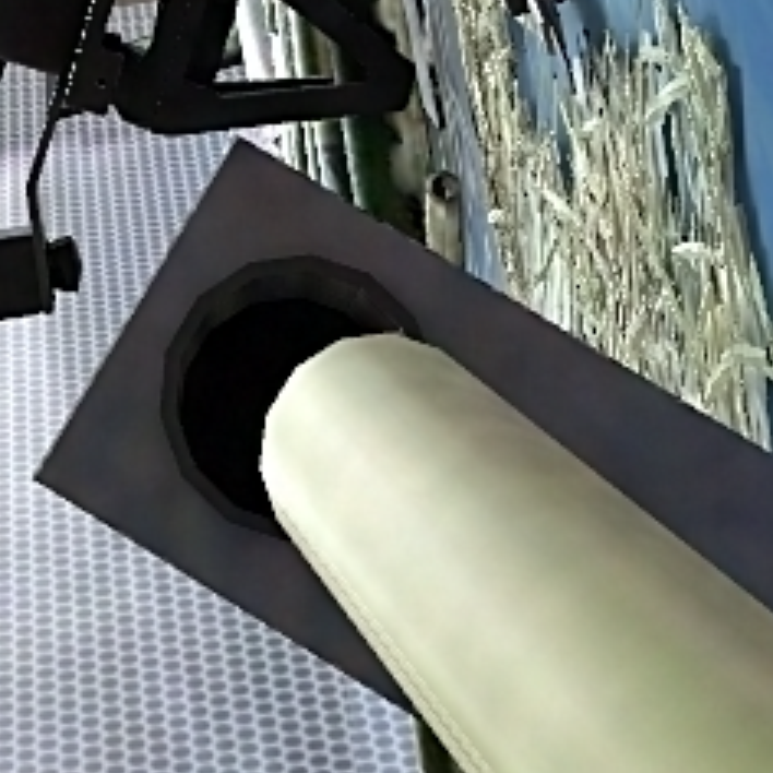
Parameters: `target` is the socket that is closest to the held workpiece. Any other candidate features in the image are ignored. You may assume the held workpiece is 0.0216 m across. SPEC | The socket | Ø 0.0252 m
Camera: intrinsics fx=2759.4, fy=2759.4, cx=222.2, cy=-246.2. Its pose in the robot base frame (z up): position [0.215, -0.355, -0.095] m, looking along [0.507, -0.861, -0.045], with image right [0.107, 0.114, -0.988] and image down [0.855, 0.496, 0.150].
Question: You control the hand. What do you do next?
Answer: Swing the held workpiece's tail end 10° left and 14° toward the top of the picture, pivoting on its leading end. Move the held workpiece 6.1 mm left and 6.1 mm toward the top of the picture. Then guide it straight in.
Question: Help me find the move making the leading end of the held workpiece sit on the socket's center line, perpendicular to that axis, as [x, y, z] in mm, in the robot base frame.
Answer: [-4.9, -5.0, 5.1]
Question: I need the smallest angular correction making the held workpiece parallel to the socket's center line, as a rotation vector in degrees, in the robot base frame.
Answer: [5, 5, 16]
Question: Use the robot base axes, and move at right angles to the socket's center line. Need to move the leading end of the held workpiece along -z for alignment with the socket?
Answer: No
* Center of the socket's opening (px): (299, 396)
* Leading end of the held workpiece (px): (376, 451)
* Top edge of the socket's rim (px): (298, 269)
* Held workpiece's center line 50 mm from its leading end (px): (532, 612)
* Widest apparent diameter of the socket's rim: 253 px
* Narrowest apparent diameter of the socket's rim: 242 px
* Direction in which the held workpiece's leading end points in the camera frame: [-0.17, 0.02, 0.99]
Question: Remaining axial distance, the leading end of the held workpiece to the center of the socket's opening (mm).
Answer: Unclear when looking along the axis: probably 4 to 34 mm. A side view would settle it.
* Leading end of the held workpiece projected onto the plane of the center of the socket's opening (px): (360, 458)
